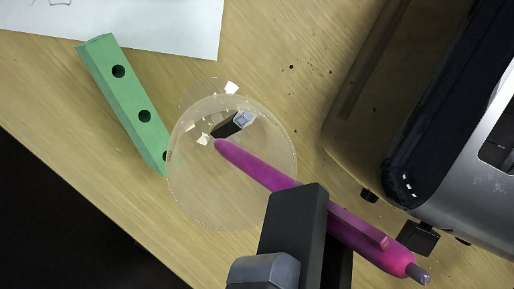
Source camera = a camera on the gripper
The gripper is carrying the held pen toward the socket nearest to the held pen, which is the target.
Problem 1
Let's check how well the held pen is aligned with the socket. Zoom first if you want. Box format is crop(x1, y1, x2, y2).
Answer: crop(90, 70, 260, 240)
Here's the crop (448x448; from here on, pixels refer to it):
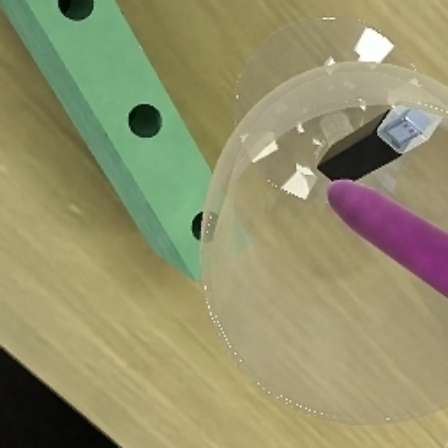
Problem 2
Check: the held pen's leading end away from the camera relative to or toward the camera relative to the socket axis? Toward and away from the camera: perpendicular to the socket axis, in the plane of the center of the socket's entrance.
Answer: Toward
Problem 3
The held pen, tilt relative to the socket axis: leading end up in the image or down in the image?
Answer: Up
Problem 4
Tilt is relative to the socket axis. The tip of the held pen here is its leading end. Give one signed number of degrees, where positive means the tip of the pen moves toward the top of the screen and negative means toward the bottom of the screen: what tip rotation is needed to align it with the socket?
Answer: -6
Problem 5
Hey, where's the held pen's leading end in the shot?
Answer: (331, 188)
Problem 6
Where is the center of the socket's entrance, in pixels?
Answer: (145, 121)
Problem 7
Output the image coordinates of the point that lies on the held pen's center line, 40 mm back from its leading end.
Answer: (417, 244)
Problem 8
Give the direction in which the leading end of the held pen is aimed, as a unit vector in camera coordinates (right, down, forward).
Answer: [-0.48, -0.26, 0.84]
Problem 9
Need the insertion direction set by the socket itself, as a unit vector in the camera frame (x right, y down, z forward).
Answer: [-0.55, -0.18, 0.81]
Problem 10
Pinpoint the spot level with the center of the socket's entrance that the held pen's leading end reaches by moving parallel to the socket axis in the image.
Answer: (130, 110)
